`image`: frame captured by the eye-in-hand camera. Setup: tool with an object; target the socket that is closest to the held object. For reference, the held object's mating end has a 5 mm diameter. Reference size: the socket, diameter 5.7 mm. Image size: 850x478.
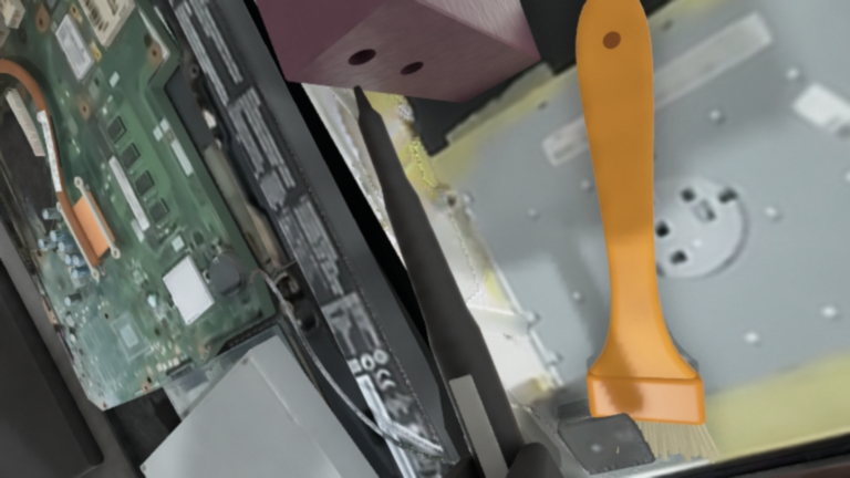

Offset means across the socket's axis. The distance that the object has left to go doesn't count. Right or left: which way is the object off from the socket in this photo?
It's off to the left.
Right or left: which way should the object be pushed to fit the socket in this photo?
It should be pushed to the right.
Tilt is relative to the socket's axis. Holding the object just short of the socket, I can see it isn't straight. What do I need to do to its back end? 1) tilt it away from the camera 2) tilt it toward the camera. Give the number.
1
